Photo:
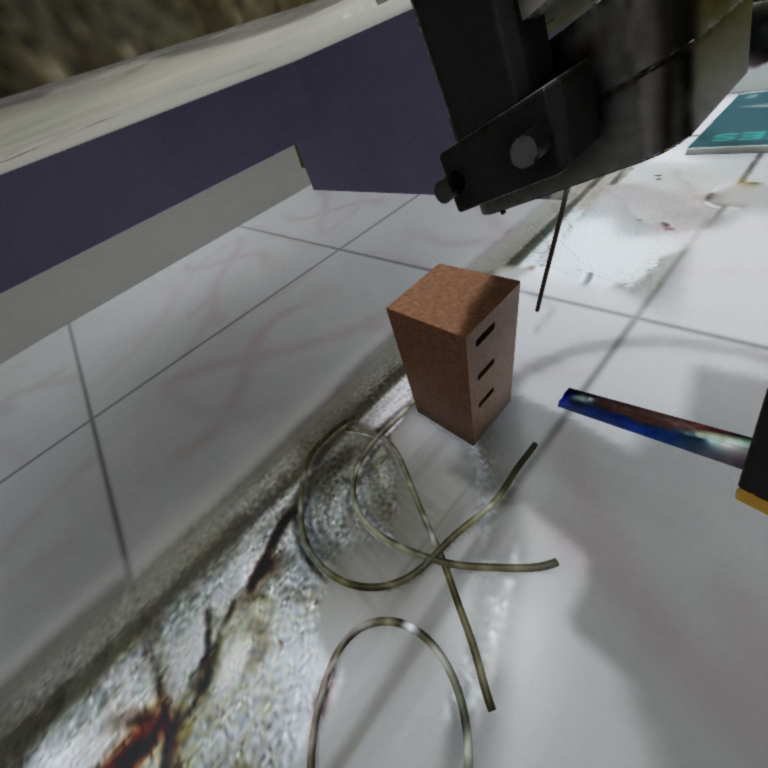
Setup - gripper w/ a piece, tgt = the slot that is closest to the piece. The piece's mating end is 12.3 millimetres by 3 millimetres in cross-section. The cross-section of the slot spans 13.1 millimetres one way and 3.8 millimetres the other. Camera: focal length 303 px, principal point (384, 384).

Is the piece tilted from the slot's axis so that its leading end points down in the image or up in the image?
Down
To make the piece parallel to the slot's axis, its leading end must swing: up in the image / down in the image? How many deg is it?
Up, 6°
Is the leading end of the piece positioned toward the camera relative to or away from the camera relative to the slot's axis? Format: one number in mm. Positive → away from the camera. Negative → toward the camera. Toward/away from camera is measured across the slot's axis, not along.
1
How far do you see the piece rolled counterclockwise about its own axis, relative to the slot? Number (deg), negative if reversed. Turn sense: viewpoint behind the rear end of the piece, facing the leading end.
-15
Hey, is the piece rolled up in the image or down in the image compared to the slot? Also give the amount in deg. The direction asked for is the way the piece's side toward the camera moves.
Up, 15°
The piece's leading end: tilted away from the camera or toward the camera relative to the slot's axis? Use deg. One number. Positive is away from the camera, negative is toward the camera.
7
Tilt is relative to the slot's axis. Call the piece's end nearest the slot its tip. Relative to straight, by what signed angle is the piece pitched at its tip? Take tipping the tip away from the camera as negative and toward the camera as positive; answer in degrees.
-7°
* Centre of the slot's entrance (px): (486, 369)
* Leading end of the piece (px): (562, 396)
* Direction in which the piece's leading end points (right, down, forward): [-0.64, -0.29, 0.71]
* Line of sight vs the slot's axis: 68°
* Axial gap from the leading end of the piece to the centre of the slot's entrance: 32 mm
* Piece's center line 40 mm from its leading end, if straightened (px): (697, 453)
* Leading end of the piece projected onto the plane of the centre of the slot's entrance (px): (488, 365)
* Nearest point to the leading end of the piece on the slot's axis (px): (559, 401)
